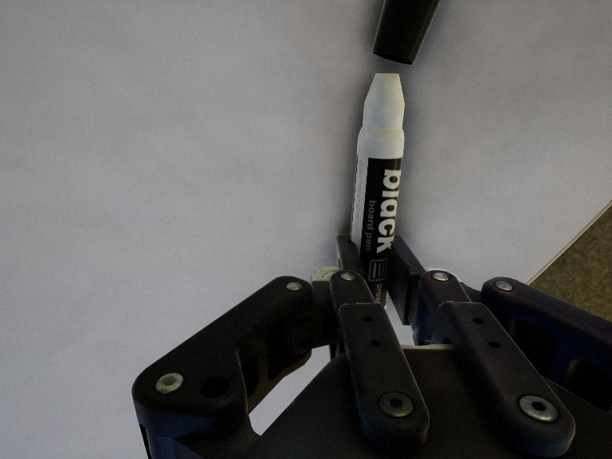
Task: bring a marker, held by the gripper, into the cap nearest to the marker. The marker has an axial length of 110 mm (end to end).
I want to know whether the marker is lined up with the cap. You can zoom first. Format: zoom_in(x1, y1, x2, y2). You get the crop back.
zoom_in(260, 0, 470, 210)
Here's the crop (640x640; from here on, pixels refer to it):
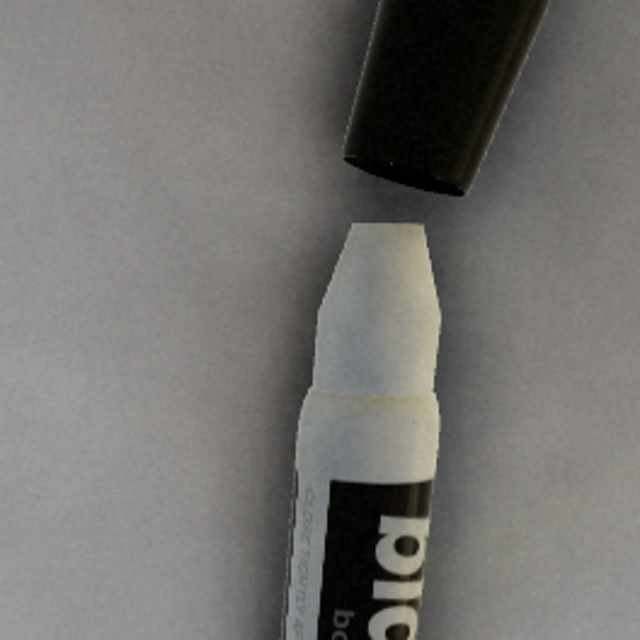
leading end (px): (387, 224)
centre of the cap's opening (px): (404, 174)
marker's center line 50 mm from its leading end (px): (348, 633)
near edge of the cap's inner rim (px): (407, 165)
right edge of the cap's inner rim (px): (466, 192)
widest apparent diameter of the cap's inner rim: 128 px
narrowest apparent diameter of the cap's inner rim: 18 px
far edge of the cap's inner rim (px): (402, 182)
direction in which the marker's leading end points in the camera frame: [0.03, -0.93, -0.36]
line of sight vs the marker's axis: 88°
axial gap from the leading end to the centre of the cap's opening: 6 mm
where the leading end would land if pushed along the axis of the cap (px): (404, 174)
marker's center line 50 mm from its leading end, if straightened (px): (254, 620)
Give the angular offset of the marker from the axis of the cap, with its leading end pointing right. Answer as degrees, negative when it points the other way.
-14
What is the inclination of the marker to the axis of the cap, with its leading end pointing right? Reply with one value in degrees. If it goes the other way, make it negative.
-14
